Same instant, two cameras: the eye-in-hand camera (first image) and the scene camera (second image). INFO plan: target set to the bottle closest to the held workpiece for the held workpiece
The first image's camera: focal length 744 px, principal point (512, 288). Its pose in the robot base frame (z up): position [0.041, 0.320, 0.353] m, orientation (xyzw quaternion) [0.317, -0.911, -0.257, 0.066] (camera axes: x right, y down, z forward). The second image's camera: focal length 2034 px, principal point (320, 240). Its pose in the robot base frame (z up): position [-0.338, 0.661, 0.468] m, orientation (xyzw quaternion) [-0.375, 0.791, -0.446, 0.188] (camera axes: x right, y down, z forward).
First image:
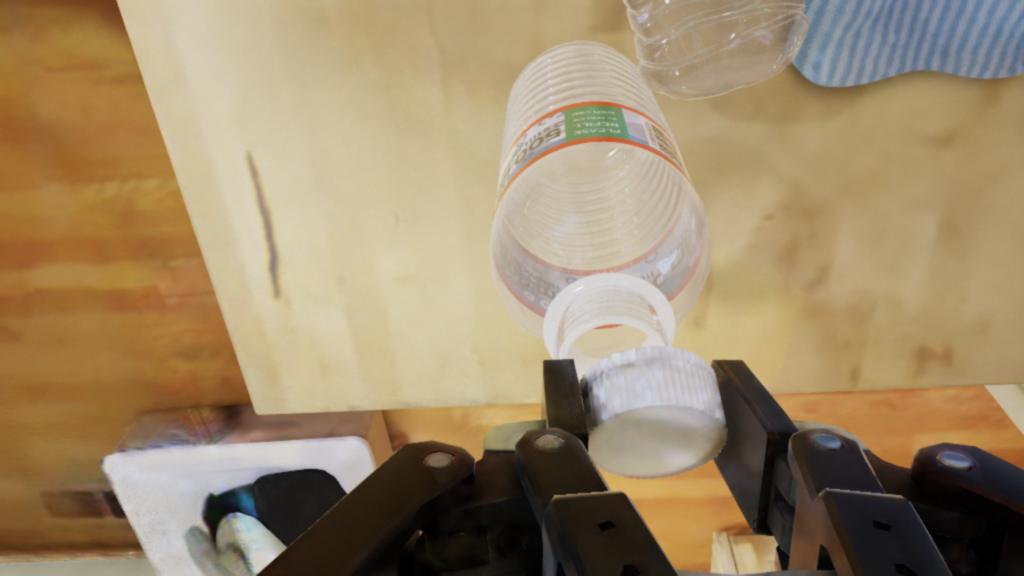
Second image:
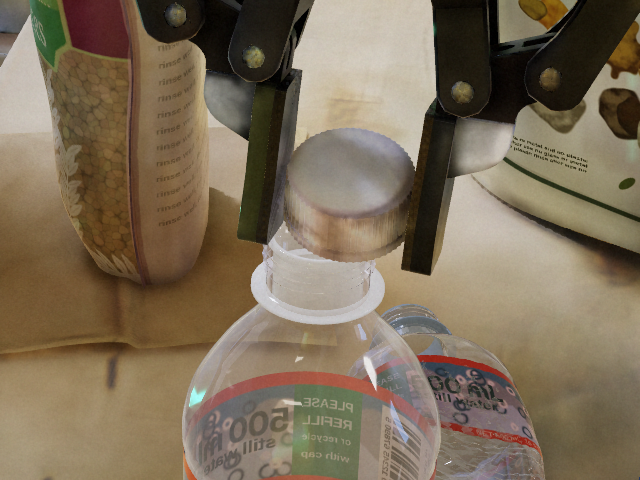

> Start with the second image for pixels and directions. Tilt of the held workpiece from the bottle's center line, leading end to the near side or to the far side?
Far side

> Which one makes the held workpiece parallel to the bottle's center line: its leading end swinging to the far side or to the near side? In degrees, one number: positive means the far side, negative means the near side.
-16.2

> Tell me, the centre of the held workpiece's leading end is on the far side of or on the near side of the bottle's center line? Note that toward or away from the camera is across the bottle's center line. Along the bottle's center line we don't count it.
Near side

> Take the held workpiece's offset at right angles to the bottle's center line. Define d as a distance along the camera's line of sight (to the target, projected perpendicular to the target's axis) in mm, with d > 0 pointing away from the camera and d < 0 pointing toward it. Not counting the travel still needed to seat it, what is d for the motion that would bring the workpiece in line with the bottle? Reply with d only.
2

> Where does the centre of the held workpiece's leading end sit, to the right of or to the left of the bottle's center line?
Right

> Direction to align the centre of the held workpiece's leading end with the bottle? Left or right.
Left

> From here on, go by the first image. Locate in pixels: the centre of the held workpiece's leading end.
(645, 387)

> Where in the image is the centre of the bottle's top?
(613, 364)

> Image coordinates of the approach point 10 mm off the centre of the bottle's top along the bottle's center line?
(616, 392)

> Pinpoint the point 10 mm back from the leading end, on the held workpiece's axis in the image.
(652, 426)

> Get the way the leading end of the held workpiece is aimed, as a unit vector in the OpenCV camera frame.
[-0.01, -0.73, 0.69]

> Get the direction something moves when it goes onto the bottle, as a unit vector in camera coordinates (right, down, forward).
[0.04, -0.51, 0.86]

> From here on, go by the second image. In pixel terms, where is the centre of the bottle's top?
(320, 234)

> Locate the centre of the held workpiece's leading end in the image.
(348, 215)

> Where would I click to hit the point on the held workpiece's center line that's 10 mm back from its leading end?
(350, 185)

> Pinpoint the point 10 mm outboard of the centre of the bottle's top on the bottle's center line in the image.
(321, 198)

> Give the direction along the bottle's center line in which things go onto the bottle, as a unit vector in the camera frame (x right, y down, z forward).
[-0.04, 0.85, 0.53]

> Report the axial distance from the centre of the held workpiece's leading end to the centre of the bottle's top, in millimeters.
7 mm

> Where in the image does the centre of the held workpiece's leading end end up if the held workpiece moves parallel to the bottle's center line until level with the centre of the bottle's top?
(347, 240)

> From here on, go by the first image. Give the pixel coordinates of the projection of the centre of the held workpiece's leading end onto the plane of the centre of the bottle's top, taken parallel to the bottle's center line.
(642, 368)

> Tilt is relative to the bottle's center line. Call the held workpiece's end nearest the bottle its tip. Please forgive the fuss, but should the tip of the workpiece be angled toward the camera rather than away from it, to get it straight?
No

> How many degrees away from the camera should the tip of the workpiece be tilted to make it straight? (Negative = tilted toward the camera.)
16.2°
